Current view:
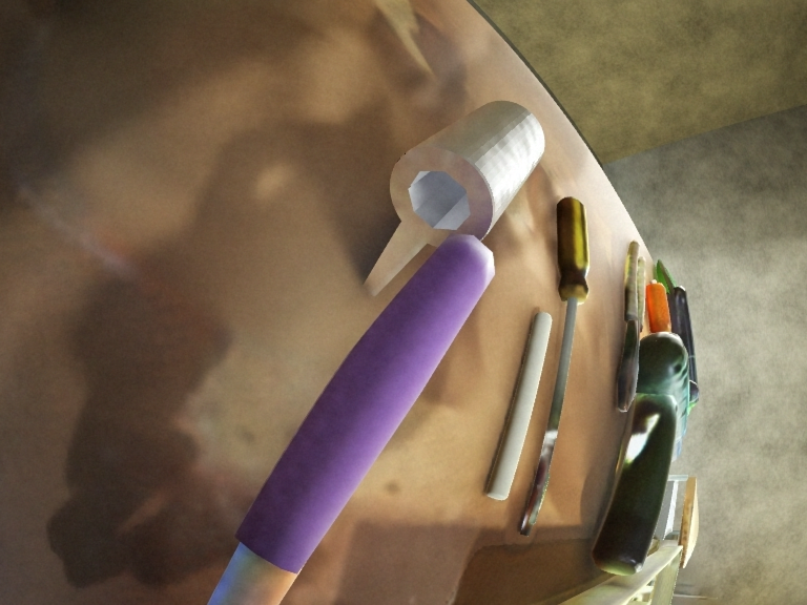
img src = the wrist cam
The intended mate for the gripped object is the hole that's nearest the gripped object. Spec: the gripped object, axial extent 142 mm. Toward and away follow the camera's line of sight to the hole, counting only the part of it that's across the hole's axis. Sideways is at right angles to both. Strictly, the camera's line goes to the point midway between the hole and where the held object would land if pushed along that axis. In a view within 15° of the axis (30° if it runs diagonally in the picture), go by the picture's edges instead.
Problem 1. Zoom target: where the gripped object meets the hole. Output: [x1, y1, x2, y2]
[250, 110, 630, 490]
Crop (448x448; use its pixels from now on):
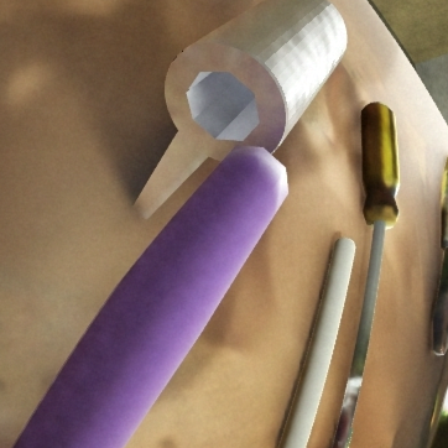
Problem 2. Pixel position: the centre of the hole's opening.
[221, 107]
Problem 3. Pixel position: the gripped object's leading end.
[254, 176]
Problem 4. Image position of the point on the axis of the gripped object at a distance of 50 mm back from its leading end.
[70, 422]
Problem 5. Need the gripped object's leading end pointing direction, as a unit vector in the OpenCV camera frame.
[0.50, -0.61, 0.61]
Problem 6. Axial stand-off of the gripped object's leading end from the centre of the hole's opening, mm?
5.9 mm
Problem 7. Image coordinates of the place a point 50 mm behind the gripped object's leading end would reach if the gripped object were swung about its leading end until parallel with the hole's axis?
[68, 421]
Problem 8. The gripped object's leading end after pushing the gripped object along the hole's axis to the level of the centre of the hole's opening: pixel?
[267, 159]
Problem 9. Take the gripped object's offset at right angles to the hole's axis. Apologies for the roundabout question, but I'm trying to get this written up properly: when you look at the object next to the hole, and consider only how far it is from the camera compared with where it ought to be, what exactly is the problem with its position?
It's too far from the camera
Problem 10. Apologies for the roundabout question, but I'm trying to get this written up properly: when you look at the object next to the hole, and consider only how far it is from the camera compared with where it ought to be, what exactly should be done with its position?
Move it closer to the camera
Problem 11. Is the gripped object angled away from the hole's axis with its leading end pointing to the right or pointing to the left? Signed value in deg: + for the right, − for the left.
0
